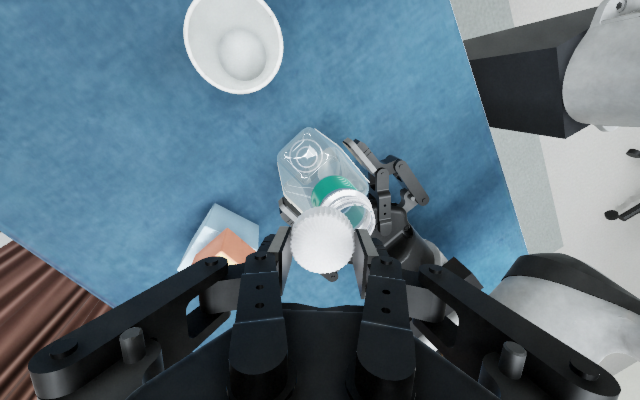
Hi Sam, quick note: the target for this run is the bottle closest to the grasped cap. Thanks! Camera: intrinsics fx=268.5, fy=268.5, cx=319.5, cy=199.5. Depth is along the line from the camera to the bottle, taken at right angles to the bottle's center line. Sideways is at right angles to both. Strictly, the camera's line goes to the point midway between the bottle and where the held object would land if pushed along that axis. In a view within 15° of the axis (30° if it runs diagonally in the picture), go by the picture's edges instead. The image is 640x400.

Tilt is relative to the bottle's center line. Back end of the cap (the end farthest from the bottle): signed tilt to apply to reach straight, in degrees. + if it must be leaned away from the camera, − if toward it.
11.0°

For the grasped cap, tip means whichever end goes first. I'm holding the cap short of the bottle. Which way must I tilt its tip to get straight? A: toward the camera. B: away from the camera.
A

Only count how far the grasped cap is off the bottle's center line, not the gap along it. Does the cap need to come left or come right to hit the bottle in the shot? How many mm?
Right, 18.7 mm

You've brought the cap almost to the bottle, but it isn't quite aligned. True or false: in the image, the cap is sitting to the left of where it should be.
True

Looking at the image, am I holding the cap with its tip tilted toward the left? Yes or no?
No
